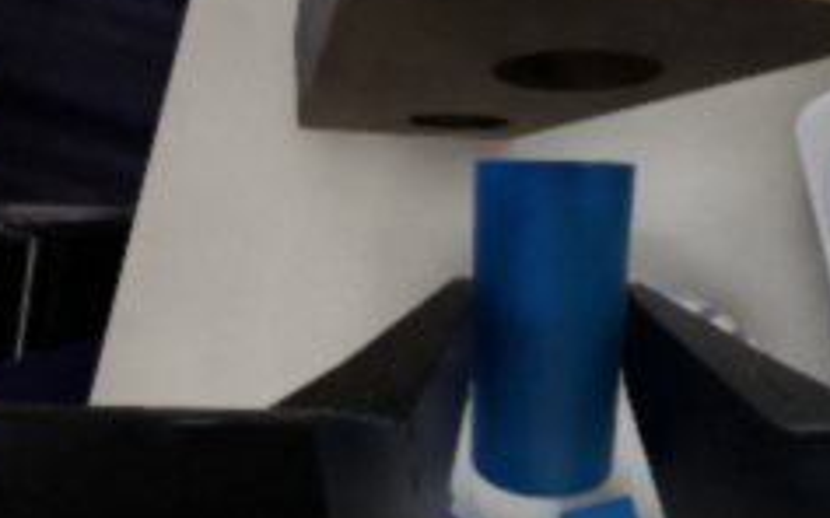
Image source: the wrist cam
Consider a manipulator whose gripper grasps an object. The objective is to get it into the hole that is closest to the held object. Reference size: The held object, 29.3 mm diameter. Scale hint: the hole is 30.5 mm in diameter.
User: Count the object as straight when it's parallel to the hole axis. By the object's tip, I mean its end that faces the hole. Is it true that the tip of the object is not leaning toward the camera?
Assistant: No
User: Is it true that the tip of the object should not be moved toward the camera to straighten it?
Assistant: Yes
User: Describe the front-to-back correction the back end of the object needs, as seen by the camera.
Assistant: Leaning toward the camera
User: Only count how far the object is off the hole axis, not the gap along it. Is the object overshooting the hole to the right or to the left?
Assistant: left
